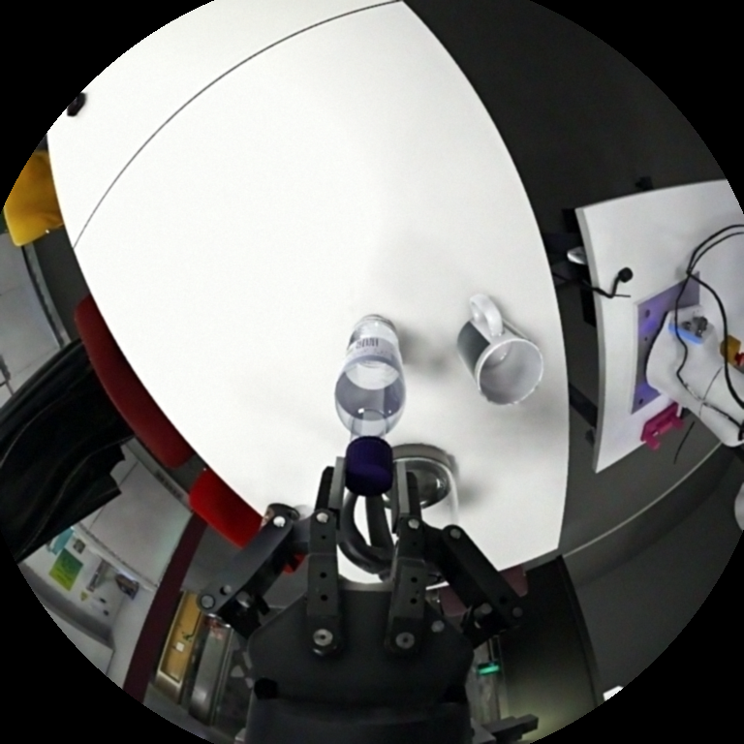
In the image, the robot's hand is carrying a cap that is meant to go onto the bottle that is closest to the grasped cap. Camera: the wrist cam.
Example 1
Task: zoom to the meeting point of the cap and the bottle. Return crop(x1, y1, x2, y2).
crop(320, 360, 460, 500)
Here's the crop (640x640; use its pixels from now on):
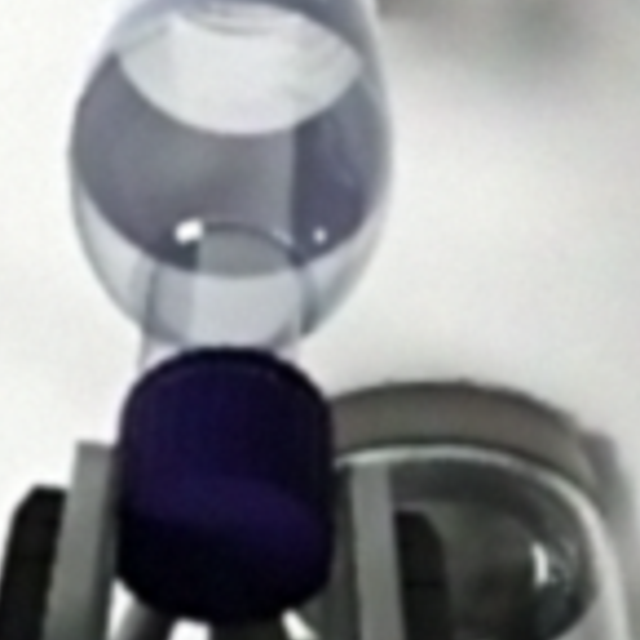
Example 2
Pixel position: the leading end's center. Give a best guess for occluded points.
(226, 423)
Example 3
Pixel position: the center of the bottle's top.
(223, 300)
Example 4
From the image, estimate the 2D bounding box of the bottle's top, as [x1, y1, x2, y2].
[128, 223, 318, 371]
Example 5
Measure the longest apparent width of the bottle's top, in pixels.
191 px
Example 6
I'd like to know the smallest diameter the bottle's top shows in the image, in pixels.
148 px
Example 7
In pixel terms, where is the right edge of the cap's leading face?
(333, 428)
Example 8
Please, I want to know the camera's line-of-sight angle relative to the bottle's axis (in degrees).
39°
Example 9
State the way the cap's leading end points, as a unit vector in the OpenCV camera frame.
[0.02, -0.45, 0.89]
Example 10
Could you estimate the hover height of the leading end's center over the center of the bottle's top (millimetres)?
34.4 mm
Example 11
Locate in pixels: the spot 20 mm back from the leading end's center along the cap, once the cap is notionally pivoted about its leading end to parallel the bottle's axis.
(220, 532)
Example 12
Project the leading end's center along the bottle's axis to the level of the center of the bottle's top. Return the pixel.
(233, 273)
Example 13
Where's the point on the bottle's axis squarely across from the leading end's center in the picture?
(214, 451)
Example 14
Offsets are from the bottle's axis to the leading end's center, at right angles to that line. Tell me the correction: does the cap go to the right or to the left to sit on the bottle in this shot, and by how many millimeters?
To the left, 1.4 millimeters
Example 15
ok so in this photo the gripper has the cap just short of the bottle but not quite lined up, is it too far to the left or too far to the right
too far to the right
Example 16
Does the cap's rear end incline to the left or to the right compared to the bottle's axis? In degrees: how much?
right, 1°
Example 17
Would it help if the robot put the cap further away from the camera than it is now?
Yes
